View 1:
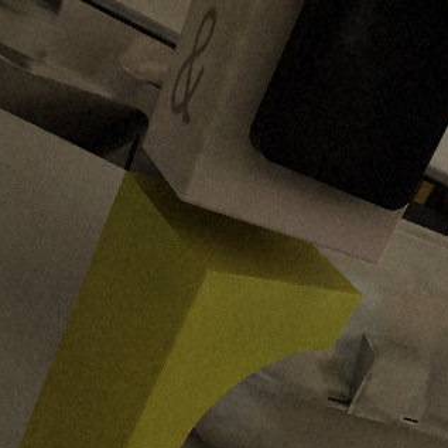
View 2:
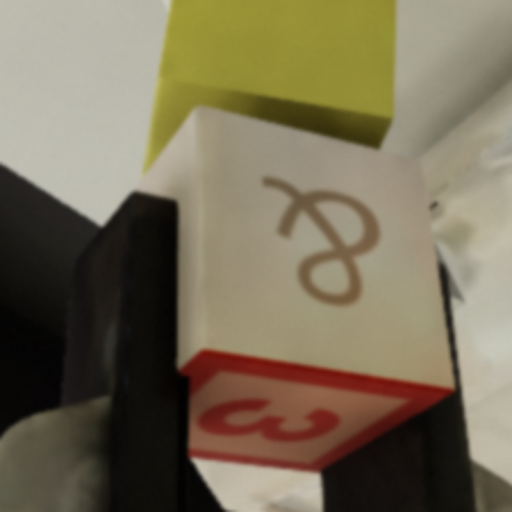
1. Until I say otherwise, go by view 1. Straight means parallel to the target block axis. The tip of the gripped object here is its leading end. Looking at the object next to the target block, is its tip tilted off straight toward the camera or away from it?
Its tip is tilted off toward the camera.

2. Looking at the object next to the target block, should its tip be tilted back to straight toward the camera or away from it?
Its tip should be tilted back away from the camera.

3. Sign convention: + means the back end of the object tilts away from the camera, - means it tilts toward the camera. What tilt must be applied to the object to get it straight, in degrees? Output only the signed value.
-7

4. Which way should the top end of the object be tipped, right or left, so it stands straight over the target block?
It should be tipped right.

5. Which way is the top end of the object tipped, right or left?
It's tipped left.

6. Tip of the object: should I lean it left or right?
Left.
